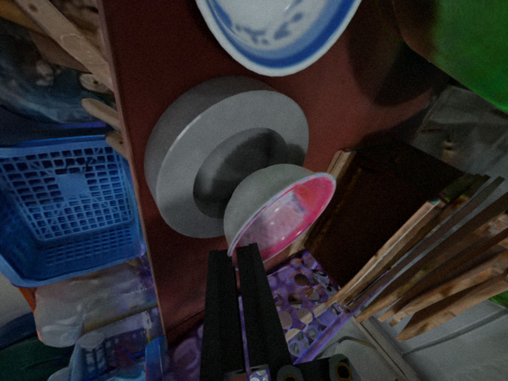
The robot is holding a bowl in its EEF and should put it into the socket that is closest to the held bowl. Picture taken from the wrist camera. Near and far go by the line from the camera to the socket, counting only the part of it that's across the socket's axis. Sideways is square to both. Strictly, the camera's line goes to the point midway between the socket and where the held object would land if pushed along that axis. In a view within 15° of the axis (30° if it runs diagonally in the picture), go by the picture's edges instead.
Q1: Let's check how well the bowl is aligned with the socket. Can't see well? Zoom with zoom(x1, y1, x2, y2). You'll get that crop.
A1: zoom(140, 110, 300, 270)
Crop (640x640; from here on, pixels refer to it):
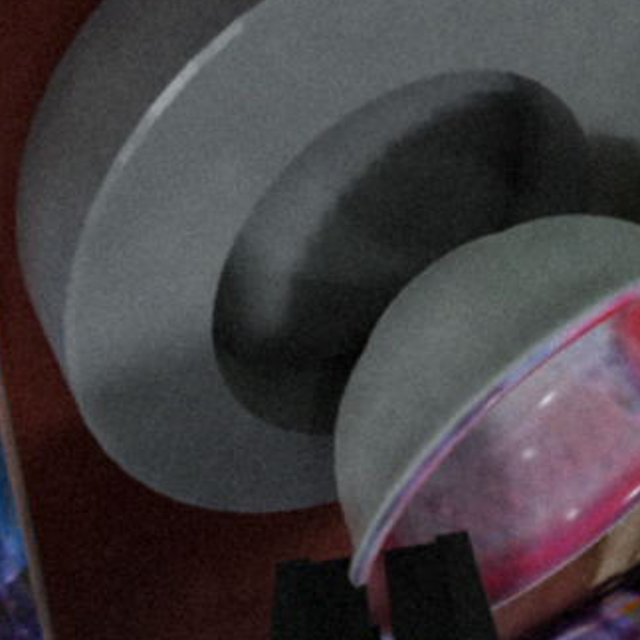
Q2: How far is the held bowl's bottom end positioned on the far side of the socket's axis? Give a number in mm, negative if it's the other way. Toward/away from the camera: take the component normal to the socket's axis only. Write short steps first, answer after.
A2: Leading end at (460, 323), socket at (420, 274)
Gap along the axis ≈ 2.8 mm
Pushed straight in, it lands at (451, 314)
Its miss has a component of 50.3 px away from the camera
Scale that way ≈ 3.42 px/mm
Offset = 50.3 / 3.42 = 14.7 mm
=> 14.7
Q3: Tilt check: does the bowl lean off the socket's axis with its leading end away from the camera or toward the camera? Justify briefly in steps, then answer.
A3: If it were straight, the bowl would be seen about 55° from end-on
It's seen about 60° from end-on
Its tail end leans 60 - 55 = 5° away from the camera, so its leading end points toward the camera
=> toward
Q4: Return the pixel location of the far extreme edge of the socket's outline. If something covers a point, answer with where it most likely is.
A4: (496, 358)
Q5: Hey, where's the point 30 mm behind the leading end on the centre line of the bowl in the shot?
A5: (563, 442)
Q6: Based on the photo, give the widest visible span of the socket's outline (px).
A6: 441 px
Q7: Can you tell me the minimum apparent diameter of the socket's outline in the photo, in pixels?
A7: 283 px
